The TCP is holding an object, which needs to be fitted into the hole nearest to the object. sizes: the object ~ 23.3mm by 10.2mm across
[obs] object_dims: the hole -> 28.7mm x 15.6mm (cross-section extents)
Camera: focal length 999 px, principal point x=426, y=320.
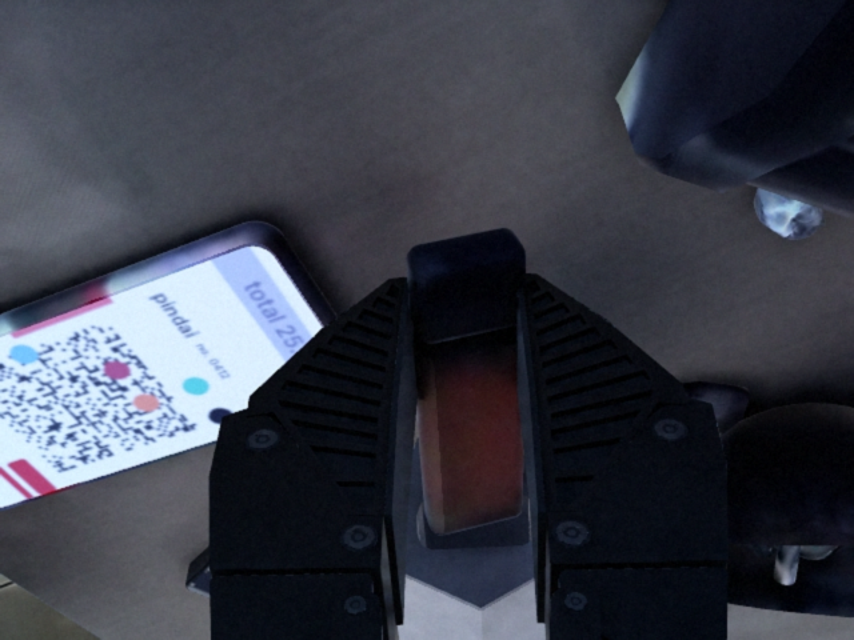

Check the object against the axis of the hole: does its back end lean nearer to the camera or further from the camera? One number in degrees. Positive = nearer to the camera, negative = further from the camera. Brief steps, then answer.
If it were straight, the object would be seen about 37° from end-on
It's seen about 38° from end-on
Its back end leans 38 - 37 = 1° further from the camera, so its leading end points nearer to the camera
Answer: -1

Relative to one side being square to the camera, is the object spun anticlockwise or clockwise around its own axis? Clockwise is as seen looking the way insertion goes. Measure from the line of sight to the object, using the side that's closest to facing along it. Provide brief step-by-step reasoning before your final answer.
Across its leading end, its midline runs from x=429, y=526 to x=518, y=504
Square to the camera, that would run from x=427, y=516 to x=520, y=514
So it's rolled about 16° anticlockwise
Answer: Anticlockwise

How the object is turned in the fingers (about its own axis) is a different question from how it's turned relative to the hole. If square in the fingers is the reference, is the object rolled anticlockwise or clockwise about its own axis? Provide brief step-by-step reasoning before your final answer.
Across its leading end, its midline runs from x=429, y=526 to x=518, y=504
Square in the fingers, that would run from x=427, y=516 to x=520, y=514
So it's rolled about 16° anticlockwise
Answer: Anticlockwise

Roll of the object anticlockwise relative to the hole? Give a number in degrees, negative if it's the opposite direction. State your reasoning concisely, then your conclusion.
Across its leading end, its midline runs from x=429, y=526 to x=518, y=504
Matched to the hole, that would run from x=427, y=517 to x=520, y=513
So it's rolled about 14° anticlockwise
Answer: 14
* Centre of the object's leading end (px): x=473, y=515
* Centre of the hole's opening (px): x=476, y=520
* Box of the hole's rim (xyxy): [417, 493, 536, 549]
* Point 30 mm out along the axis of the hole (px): x=471, y=438
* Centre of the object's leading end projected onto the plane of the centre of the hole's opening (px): x=474, y=520
